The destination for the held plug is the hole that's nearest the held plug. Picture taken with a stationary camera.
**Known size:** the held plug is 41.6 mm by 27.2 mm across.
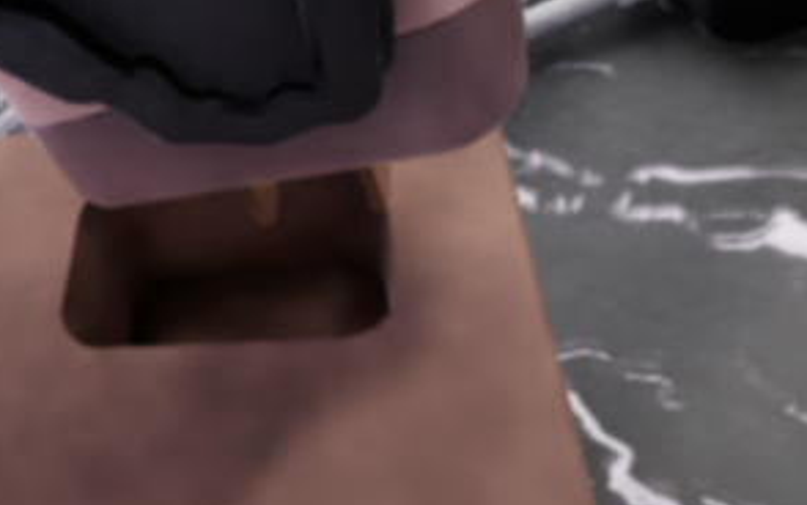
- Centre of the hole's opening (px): (217, 247)
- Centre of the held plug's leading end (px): (325, 204)
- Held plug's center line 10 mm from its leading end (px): (299, 142)
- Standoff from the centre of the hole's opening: 8 mm
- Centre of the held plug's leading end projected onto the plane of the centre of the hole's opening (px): (330, 241)
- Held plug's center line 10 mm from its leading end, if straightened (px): (317, 144)
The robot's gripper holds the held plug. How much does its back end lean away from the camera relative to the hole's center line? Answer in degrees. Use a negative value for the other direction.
7
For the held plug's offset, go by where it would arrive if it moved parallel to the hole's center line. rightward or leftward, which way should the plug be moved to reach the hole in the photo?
leftward
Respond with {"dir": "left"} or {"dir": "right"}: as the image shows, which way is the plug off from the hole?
{"dir": "right"}
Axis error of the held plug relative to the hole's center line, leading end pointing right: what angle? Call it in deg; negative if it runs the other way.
9
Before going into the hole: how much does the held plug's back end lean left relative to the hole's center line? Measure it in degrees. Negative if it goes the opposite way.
9
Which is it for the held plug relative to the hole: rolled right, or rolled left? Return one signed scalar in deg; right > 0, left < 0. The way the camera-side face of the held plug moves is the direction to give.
-7
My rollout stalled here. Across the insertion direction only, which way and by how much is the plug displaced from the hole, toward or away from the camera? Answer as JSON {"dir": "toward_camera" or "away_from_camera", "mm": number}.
{"dir": "toward_camera", "mm": 3}
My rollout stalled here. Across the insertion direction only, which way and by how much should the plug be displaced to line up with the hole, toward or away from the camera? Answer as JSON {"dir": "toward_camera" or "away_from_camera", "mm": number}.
{"dir": "away_from_camera", "mm": 3}
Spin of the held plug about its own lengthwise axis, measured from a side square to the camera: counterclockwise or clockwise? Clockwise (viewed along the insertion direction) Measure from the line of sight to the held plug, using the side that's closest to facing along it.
Clockwise
